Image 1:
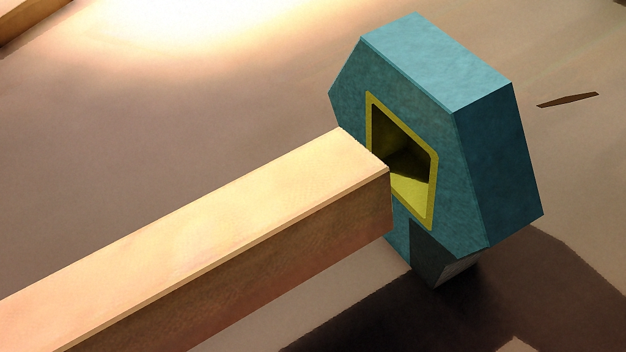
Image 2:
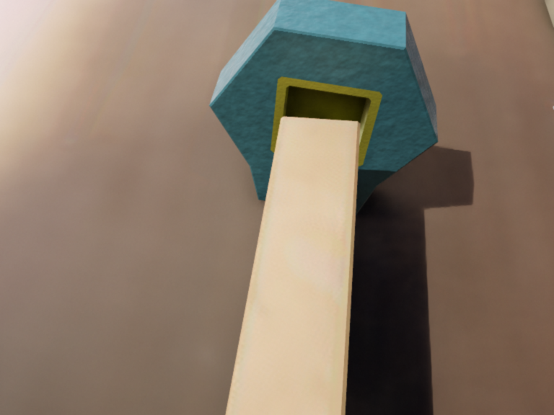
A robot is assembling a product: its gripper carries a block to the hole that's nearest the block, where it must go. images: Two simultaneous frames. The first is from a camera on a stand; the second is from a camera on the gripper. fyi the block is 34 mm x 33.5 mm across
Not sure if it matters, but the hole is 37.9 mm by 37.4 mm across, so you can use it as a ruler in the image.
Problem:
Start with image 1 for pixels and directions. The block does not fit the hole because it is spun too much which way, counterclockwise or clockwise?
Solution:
counterclockwise

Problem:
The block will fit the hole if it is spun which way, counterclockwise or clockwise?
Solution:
clockwise

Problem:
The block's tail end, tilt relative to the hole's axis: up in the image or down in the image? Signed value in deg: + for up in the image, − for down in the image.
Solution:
-0.8
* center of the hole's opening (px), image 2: [322, 124]
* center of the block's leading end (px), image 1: [367, 177]
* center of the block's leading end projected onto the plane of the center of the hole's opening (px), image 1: [398, 160]

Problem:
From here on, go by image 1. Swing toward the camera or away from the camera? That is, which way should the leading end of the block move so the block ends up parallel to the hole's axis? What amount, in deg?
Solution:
toward, 0.3°
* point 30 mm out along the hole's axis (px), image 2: [316, 170]
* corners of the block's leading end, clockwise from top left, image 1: [339, 124], [391, 167], [395, 230], [346, 185]
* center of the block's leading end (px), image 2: [319, 146]
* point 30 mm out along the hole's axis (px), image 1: [337, 194]
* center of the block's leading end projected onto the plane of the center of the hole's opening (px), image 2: [322, 123]
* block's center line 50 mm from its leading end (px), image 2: [308, 236]
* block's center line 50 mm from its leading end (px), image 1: [259, 236]

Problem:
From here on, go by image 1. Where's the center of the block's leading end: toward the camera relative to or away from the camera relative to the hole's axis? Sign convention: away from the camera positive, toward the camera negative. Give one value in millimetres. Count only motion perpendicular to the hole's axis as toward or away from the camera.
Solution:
-0.1
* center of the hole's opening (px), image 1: [398, 161]

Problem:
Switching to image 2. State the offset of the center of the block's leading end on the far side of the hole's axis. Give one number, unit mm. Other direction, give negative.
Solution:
-0.3
